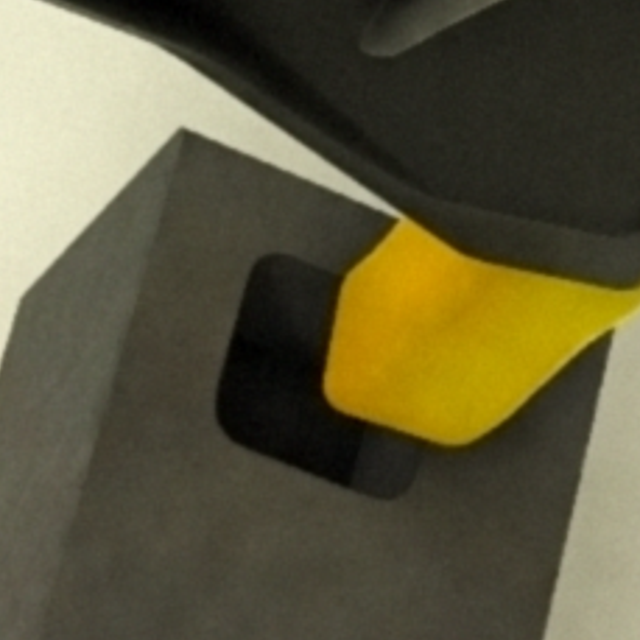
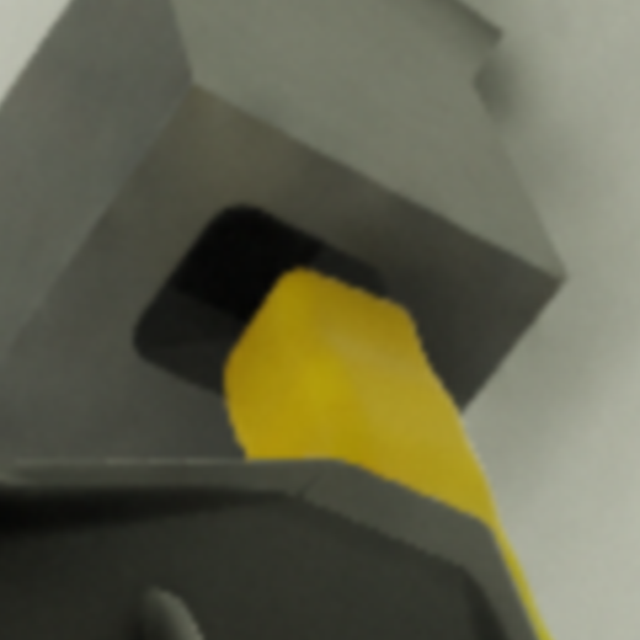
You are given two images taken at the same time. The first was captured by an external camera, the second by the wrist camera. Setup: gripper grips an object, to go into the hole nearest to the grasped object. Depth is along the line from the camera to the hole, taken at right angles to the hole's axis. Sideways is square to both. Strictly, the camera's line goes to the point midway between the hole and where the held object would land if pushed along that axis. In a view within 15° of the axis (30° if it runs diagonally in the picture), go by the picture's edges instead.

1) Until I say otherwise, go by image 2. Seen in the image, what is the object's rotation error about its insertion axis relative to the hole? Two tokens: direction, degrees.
anticlockwise 5
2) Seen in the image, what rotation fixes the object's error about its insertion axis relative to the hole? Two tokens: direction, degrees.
clockwise 5
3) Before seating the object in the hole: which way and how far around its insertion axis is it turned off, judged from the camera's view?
counterclockwise 5°
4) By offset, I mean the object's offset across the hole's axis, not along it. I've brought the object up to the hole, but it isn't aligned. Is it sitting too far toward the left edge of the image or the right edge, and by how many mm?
The right edge, 3.5 mm
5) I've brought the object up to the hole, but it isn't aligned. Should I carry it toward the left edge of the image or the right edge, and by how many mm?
The left edge, 3.5 mm
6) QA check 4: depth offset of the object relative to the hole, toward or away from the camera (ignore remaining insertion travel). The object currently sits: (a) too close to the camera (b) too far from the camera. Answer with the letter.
b
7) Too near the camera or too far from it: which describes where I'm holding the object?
Too far from it.
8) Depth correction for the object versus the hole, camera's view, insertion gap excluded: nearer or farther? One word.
nearer
